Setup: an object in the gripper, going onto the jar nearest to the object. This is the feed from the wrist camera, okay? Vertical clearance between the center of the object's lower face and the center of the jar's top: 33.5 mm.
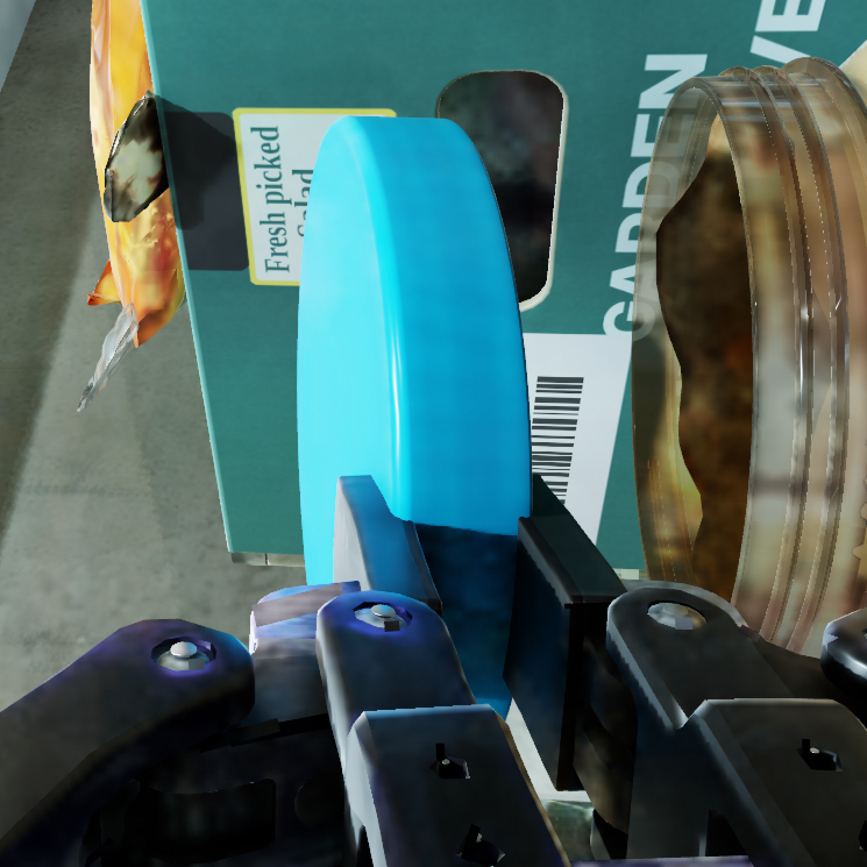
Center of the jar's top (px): [678, 372]
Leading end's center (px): [439, 433]
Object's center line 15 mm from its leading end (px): [340, 435]
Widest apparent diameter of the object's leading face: 646 px
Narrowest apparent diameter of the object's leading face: 149 px
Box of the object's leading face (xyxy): [382, 120, 533, 765]
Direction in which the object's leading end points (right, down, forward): [0.99, -0.01, 0.10]
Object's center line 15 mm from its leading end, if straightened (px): [339, 430]
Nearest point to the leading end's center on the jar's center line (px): [441, 366]
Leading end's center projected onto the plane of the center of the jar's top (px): [669, 440]
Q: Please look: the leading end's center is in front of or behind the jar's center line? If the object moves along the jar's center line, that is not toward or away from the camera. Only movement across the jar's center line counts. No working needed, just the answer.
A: Behind
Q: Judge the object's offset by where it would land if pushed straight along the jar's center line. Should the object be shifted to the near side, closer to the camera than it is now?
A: Yes
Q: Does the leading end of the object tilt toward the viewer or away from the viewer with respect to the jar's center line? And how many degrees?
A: Away, 12 degrees
